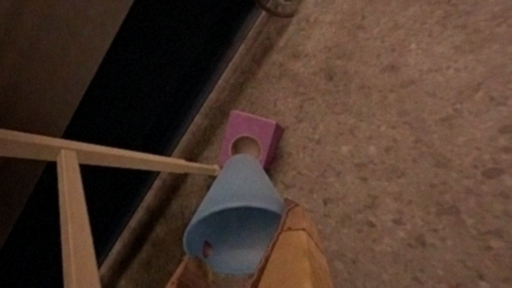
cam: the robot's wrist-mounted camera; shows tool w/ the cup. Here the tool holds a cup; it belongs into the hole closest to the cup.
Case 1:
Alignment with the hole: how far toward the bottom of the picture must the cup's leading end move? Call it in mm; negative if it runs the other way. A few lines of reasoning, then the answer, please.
Leading end at (242, 168), hole at (245, 150)
Gap along the axis ≈ 143.7 mm
Pushed straight in, it lands at (252, 143)
Its miss has a component of 7.2 px toward the top of the picture
Scale that way ≈ 0.49 px/mm
Offset = 7.2 / 0.49 = 14.7 mm
=> 14.7
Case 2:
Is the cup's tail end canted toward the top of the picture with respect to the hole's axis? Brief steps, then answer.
Leading end at (242, 168)
50 mm back along its center line: (242, 200)
If it were straight, that would be at (234, 186)
The difference has a component of 14.9 px toward the bottom of the picture
At about 1.01 px/mm, that's 14.9 / 1.01 = 14.8 mm
Its tail end leans asin(14.8 / 50) = 17° that way, so its leading end points toward the top of the picture
=> No
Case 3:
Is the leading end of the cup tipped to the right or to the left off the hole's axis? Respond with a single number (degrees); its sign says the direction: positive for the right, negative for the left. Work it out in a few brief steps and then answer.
Leading end at (242, 168)
50 mm back along its center line: (242, 200)
If it were straight, that would be at (234, 186)
The difference has a component of 7.1 px to the right
At about 1.08 px/mm, that's 7.1 / 1.08 = 6.6 mm
Its tail end leans asin(6.6 / 50) = 8° that way, so its leading end points to the left
=> -8
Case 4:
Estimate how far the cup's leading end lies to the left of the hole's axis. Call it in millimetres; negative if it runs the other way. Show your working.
Leading end at (242, 168), hole at (245, 150)
Gap along the axis ≈ 143.7 mm
Pushed straight in, it lands at (252, 143)
Its miss has a component of 7.2 px to the right
Scale that way ≈ 0.5 px/mm
Offset = 7.2 / 0.5 = 14.4 mm
=> -14.4
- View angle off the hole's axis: 16°
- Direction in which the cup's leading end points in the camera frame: [-0.07, -0.48, 0.87]
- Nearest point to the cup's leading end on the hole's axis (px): (230, 179)
